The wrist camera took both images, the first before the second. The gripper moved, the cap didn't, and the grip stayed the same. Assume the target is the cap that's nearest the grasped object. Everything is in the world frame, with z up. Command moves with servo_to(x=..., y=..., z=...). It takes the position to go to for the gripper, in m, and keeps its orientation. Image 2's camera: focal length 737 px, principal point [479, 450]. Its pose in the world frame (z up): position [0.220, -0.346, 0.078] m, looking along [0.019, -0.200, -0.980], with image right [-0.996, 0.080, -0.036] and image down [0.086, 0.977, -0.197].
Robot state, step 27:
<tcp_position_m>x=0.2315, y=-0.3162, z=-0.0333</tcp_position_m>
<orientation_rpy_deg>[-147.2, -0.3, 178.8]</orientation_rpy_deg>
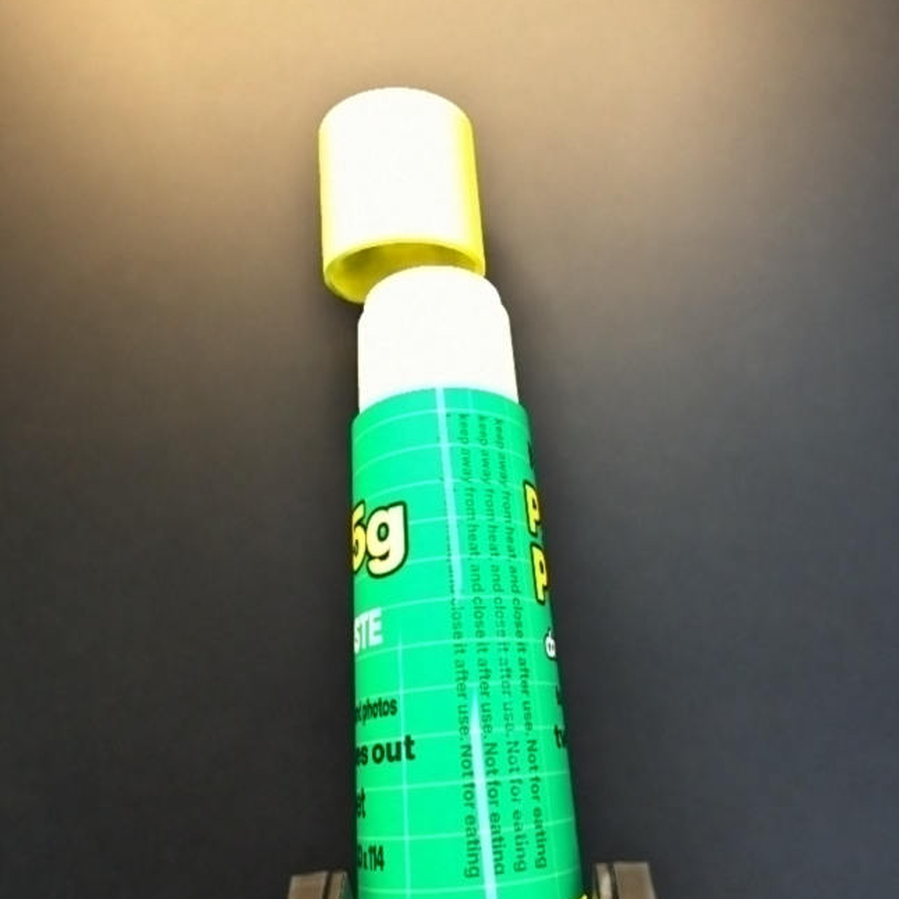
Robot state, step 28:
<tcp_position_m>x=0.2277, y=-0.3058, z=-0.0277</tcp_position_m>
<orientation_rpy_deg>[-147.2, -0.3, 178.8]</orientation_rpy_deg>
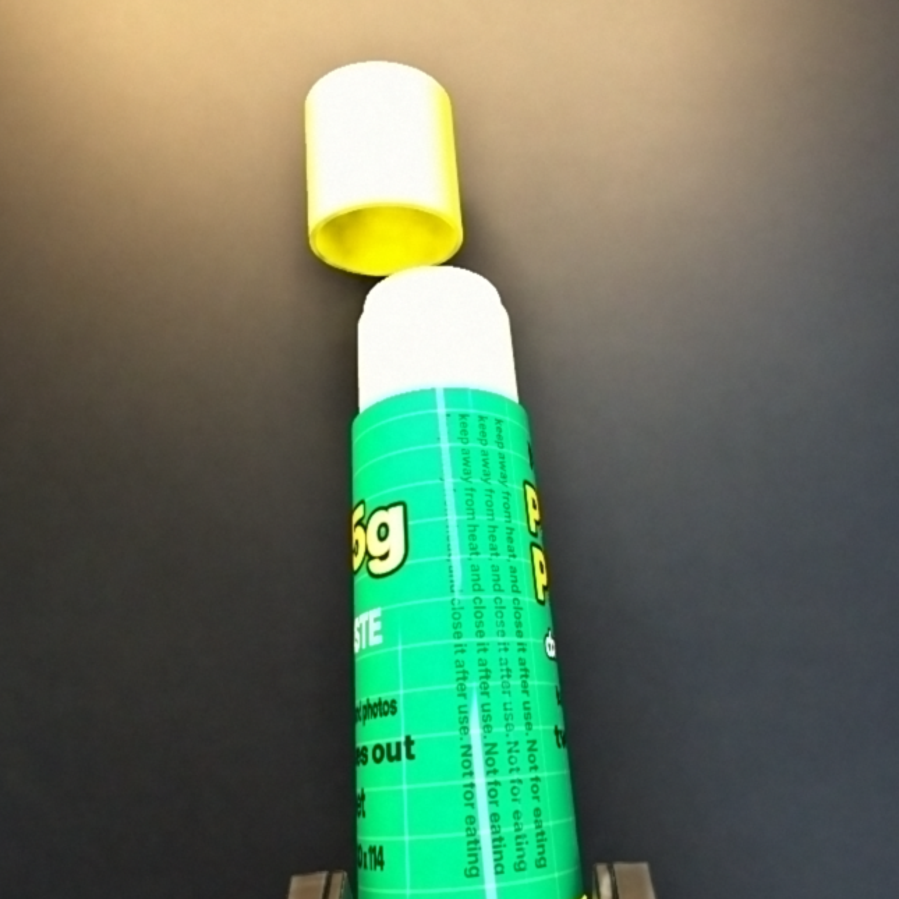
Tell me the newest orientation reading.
[-147.2, -0.3, 178.8]
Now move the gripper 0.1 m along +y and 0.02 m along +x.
servo_to(x=0.2477, y=-0.2058, z=-0.0277)
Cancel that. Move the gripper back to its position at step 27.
servo_to(x=0.2315, y=-0.3162, z=-0.0333)
